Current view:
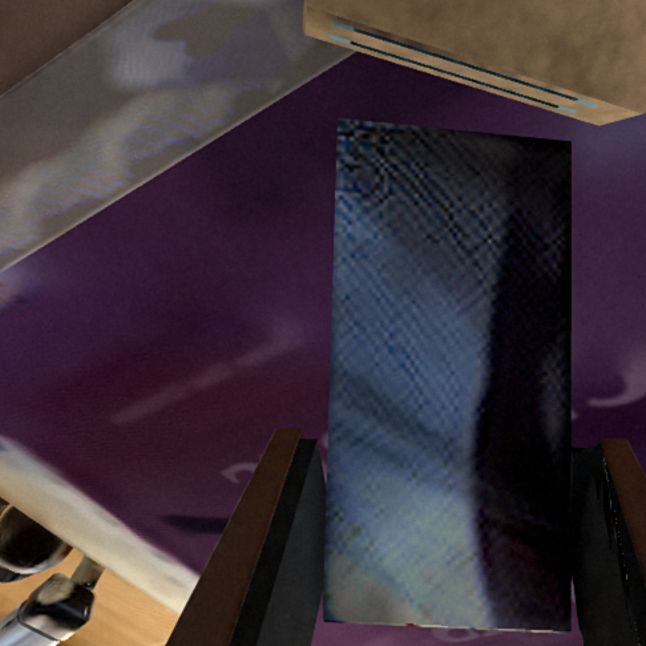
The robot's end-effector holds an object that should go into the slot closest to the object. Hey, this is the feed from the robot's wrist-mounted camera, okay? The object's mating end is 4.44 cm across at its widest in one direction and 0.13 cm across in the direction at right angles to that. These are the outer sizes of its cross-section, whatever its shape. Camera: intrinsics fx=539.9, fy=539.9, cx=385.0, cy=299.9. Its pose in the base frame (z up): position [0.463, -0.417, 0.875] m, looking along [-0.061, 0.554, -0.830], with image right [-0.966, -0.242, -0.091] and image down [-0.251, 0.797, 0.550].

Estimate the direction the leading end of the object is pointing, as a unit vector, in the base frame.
[0.20, -0.70, -0.68]
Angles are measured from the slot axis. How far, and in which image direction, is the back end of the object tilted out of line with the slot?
12° to the right
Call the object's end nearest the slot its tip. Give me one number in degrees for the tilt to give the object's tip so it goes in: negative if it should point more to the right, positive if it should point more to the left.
-12°
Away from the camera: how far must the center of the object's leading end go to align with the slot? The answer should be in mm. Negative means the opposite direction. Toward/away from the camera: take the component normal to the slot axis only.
1
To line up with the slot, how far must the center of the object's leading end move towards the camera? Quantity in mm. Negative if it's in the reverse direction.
-1
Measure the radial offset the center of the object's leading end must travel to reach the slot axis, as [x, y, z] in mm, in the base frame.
[0.1, 0.3, -0.6]
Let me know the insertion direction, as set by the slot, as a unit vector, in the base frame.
[0.02, -0.89, -0.45]
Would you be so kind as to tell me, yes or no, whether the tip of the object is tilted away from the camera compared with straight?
Yes
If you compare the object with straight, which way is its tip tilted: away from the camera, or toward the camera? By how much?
Away from the camera, 16 degrees
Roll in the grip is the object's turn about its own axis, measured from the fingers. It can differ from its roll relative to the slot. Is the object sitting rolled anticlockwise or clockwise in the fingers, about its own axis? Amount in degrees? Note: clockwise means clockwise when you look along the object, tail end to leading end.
clockwise, 11°
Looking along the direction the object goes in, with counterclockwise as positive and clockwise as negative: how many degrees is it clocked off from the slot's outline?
8°
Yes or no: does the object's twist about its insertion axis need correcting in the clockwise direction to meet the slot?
Yes
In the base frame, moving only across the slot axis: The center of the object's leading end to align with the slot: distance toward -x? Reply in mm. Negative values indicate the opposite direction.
0
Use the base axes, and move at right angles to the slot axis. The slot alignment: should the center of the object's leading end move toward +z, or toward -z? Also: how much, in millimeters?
-z, 1 mm
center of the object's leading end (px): (455, 127)
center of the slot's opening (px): (470, 66)
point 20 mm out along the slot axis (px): (443, 172)
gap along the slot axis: 12 mm
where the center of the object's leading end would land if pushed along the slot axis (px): (471, 65)
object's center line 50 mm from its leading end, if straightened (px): (392, 379)
